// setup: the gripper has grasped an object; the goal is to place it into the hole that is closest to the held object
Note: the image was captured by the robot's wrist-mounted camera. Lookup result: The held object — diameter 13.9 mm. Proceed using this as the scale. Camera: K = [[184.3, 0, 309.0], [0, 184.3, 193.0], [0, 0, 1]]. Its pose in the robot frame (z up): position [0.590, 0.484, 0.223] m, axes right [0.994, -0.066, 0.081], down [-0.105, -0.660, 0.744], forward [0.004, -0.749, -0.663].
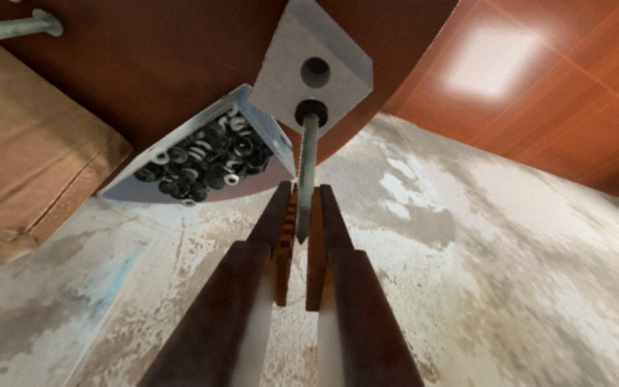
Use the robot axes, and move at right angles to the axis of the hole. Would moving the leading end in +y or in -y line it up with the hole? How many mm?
-y, 2.4 mm

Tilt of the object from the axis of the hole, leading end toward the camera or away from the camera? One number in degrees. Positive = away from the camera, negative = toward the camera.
-7

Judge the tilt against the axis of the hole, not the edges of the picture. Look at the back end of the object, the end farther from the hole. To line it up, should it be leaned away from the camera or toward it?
Toward it

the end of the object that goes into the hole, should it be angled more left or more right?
right

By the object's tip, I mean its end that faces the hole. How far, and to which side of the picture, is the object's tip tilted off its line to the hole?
5° to the left

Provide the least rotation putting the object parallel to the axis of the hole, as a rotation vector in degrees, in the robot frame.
[-7, -3, -3]

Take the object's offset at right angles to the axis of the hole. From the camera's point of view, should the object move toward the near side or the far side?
Toward the far side.

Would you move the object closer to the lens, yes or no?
No

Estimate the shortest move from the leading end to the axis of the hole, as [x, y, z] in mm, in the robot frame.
[-2.2, -2.4, -1.1]

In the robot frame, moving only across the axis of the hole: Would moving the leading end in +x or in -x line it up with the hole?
-x
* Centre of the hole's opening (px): (315, 73)
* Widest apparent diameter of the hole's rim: 32 px
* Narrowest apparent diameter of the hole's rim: 30 px
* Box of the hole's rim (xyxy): [300, 56, 330, 88]
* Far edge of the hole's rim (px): (312, 88)
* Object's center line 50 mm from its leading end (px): (302, 222)
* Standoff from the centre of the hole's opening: 27.4 mm
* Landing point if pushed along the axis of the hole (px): (319, 68)
